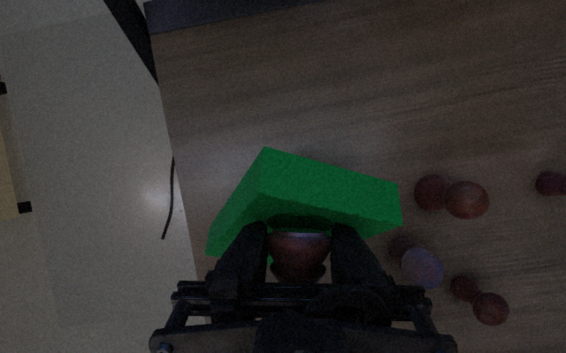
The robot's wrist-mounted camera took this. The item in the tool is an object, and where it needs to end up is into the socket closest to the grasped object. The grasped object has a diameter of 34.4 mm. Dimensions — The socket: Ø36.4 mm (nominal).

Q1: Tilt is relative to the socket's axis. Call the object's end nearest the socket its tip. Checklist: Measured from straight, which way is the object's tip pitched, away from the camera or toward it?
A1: The tip is pitched 23° toward the camera.

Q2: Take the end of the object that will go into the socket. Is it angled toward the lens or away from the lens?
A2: Toward the lens

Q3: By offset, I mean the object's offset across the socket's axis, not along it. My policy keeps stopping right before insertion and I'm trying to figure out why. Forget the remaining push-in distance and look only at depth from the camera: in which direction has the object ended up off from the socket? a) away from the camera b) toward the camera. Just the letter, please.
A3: b

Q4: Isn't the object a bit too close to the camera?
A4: Yes
